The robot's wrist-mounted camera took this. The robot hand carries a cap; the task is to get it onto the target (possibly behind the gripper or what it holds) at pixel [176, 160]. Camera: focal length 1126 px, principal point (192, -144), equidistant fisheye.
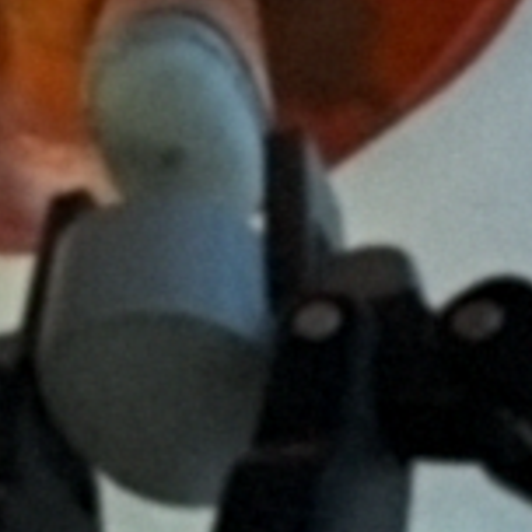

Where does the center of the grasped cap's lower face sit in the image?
(184, 308)
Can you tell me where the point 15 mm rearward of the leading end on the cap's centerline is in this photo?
(181, 388)
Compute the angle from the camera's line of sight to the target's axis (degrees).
22.6
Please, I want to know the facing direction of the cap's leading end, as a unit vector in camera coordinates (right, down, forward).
[0.02, -0.40, 0.92]
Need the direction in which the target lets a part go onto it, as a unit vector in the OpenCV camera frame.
[0.02, -0.12, 0.99]
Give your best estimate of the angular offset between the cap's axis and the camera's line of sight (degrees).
46.5
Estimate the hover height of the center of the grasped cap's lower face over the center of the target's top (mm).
34.9
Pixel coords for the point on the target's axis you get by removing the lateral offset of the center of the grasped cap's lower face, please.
(169, 255)
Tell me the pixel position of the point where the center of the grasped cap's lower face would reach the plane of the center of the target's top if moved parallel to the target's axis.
(189, 206)
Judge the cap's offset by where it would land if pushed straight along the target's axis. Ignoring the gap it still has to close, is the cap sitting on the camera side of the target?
No
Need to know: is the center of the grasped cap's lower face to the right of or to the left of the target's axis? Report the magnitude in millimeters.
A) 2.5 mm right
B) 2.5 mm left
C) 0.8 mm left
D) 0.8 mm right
A
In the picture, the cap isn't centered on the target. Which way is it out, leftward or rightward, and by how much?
Rightward, 2.5 mm
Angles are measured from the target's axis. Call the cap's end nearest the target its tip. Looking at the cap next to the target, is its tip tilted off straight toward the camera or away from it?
Its tip is tilted off toward the camera.
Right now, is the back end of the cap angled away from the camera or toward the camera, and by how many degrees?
Away from the camera, 16.4 degrees
